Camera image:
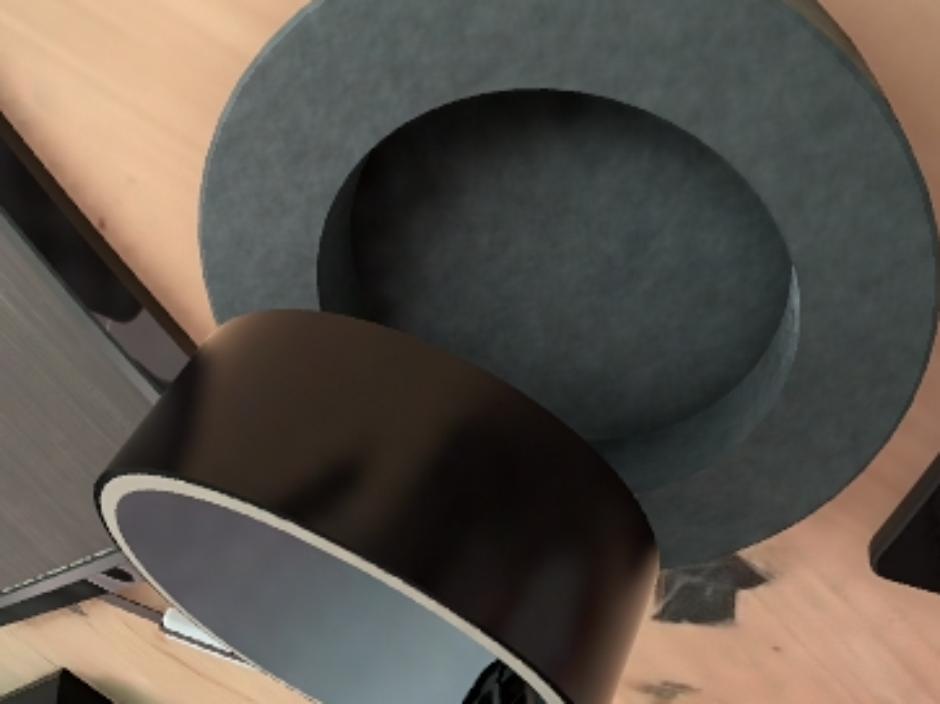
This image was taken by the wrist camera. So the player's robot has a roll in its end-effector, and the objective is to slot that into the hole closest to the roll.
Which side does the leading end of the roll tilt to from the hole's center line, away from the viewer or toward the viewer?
Toward

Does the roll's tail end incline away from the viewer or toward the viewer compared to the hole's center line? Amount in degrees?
14.0° away

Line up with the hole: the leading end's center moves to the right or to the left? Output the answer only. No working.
Right

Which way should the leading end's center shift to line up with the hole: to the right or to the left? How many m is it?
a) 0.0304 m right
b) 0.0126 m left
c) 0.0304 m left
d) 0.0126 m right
d

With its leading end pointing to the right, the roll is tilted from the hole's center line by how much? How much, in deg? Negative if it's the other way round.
7.6

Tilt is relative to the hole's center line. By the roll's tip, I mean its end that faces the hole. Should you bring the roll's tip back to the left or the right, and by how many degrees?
The left, 7.6°

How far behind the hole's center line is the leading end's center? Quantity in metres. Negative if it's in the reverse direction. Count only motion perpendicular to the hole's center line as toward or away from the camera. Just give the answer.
0.0229

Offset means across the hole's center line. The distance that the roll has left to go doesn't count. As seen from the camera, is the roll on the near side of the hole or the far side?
far
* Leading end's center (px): [411, 496]
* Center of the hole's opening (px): [549, 324]
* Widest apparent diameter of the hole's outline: 488 px
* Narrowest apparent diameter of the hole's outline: 401 px
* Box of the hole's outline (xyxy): [318, 89, 799, 499]
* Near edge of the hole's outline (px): [629, 104]
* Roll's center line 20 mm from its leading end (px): [356, 595]
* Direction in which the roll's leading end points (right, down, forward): [0.39, -0.66, 0.65]
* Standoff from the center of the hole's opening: 0.0272 m
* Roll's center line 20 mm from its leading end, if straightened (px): [375, 588]
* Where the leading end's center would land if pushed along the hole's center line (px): [451, 395]
